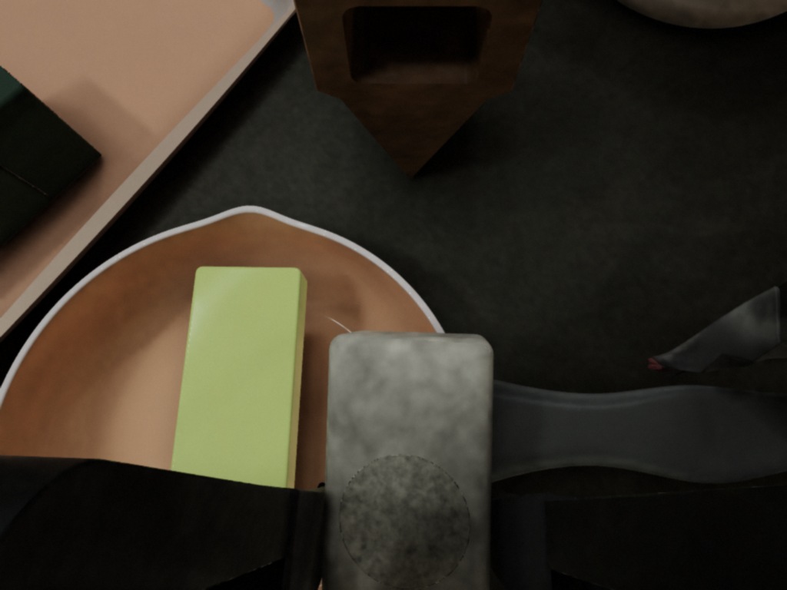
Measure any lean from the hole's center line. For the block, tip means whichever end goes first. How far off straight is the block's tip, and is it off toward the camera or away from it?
12°, toward the camera
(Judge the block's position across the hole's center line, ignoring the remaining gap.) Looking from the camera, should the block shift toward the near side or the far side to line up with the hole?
Near side
